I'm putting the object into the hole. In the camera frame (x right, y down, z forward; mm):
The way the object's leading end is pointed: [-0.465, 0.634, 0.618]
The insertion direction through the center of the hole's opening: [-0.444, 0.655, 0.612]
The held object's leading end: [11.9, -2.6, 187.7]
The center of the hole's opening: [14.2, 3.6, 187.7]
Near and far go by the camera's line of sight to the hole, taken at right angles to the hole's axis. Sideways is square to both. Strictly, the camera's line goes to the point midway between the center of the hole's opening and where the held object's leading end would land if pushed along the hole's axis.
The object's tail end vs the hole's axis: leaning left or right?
Right
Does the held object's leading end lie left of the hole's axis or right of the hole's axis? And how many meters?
Left, 0.0056 m
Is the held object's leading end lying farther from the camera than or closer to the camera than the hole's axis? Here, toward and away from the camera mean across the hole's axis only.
Farther
